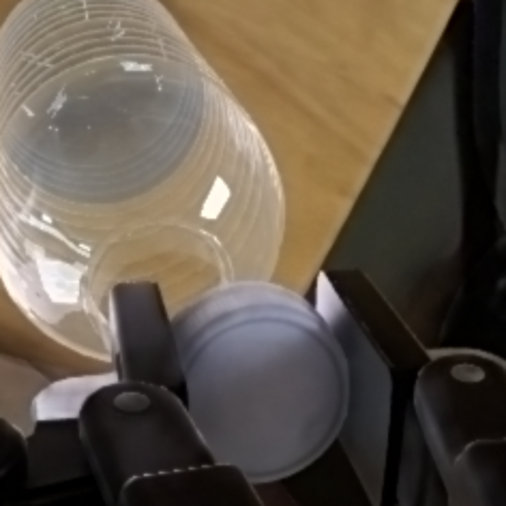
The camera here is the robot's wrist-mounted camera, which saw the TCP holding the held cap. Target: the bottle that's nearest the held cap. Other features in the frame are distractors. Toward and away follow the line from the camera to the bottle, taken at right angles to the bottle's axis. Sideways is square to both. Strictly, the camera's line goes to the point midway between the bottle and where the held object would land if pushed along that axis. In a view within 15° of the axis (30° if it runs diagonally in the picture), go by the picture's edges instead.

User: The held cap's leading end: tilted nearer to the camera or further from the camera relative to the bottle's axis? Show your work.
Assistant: Leading end at [244, 372]
10 mm back along its center line: [257, 394]
If it were straight, that would be at [258, 405]
The difference has a component of 10.0 px nearer to the camera
At about 5.92 px/mm, that's 10.0 / 5.92 = 1.7 mm
Its tail end leans asin(1.7 / 10) = 10° that way, so its leading end points further from the camera
Answer: further
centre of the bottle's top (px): [159, 291]
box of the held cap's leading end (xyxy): [151, 280, 335, 459]
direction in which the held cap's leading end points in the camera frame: [-0.01, -0.15, 0.99]
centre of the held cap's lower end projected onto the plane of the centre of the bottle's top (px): [204, 277]
